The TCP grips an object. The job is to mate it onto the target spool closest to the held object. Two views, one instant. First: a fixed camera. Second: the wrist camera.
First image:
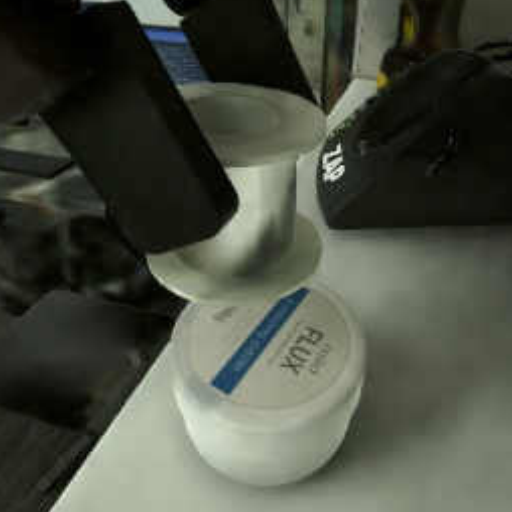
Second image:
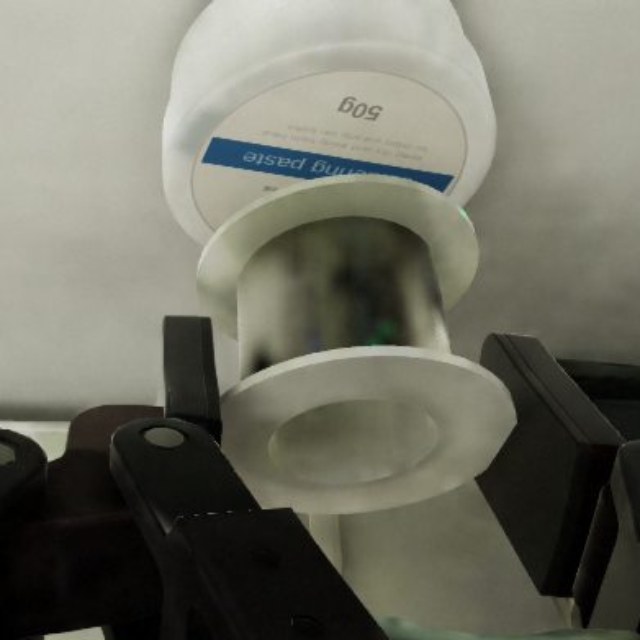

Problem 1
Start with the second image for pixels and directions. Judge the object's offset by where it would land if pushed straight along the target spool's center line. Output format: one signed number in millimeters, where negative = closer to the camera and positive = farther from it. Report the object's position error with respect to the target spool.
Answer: -7.8
